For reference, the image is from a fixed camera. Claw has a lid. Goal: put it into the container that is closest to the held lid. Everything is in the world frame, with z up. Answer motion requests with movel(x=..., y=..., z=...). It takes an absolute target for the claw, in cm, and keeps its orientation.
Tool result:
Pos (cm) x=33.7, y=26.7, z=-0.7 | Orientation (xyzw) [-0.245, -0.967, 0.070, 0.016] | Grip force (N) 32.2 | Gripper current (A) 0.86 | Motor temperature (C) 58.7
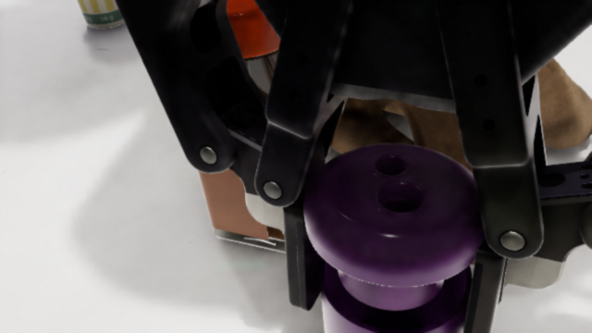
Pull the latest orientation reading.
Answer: [-0.245, -0.967, 0.070, 0.016]
